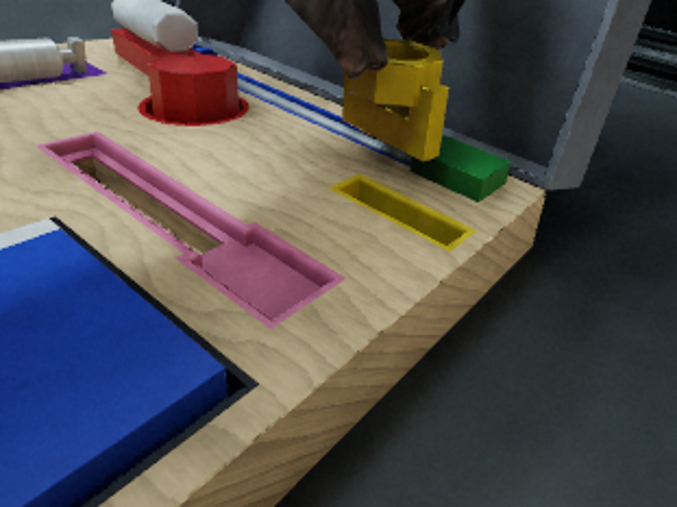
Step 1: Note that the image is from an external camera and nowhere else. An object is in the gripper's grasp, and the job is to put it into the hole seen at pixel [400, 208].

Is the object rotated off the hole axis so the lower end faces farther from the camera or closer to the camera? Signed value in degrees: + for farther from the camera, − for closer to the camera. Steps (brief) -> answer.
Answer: Lower end at [388, 137]
20 mm back along its center line: [394, 76]
If it were straight, that would be at [394, 76]
The difference has a component of 0.4 px closer to the camera
At about 1.0 px/mm, that's 0.4 / 1.0 = 0.4 mm
Its top leans asin(0.4 / 20) = 1° that way, so its lower end points farther from the camera
Final answer: 1

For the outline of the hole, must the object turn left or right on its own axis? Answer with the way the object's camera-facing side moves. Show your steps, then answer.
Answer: Across its lower end, its midline runs from [349, 118] to [431, 159]
Matched to the hole, that would run from [346, 119] to [434, 158]
So it's rolled about 5° left
Final answer: right

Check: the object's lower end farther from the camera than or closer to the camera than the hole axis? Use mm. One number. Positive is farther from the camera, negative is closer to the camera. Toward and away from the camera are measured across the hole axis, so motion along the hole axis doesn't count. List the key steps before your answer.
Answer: Lower end at [388, 137], hole at [400, 208]
Gap along the axis ≈ 9.9 mm
Pushed straight in, it lands at [385, 165]
Its miss has a component of 41.2 px farther from the camera
Scale that way ≈ 1.62 px/mm
Offset = 41.2 / 1.62 = 25.4 mm
Final answer: 25.4

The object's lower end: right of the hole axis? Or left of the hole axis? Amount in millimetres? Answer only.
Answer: left, 5.9 mm

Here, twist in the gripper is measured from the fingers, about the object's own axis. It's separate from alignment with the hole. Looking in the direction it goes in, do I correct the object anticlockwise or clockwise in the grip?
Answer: anticlockwise

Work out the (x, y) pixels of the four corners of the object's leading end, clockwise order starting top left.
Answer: [341, 120], [357, 116], [439, 156], [424, 162]

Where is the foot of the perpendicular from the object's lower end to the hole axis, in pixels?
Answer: [404, 177]

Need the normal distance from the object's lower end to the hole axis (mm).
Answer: 26.1 mm
